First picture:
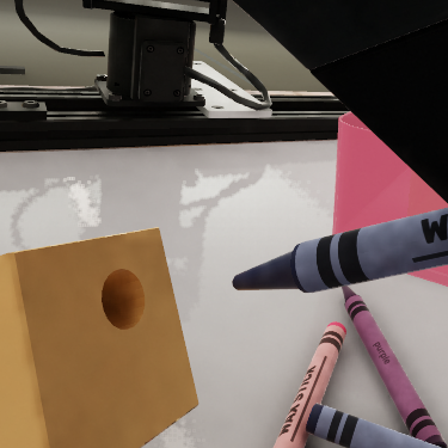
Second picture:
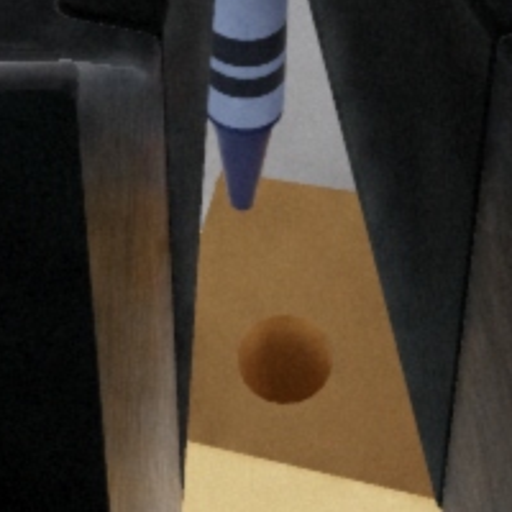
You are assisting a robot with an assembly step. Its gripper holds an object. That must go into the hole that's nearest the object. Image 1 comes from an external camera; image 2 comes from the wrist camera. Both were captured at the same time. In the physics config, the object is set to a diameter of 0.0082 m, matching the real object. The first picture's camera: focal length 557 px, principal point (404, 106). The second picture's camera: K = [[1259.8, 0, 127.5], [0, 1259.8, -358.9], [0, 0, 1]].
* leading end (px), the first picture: (235, 283)
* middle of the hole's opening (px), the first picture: (124, 298)
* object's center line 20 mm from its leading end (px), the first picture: (338, 260)
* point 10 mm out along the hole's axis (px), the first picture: (174, 283)
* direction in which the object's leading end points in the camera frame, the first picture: [-0.92, 0.28, 0.29]
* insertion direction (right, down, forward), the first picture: [-0.93, 0.32, 0.17]
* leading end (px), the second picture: (241, 204)
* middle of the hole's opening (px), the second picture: (284, 358)
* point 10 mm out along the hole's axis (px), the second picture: (274, 294)
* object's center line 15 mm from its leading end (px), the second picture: (243, 93)
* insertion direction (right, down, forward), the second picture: [0.16, 0.90, 0.41]
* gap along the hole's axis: 19.0 mm
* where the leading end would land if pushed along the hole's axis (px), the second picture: (262, 327)
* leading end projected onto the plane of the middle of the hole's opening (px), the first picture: (140, 311)
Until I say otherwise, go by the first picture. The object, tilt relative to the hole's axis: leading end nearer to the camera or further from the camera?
further
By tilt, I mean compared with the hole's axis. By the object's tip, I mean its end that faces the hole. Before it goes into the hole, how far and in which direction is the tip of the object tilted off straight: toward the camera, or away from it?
7° away from the camera
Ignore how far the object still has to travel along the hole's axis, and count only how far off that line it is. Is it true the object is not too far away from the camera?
No
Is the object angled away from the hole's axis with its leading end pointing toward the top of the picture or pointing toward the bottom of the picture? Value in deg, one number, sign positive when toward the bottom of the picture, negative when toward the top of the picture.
-3
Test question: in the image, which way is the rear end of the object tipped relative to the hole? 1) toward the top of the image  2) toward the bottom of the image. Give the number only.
2
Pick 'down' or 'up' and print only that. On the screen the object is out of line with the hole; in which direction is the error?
down
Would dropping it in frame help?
No
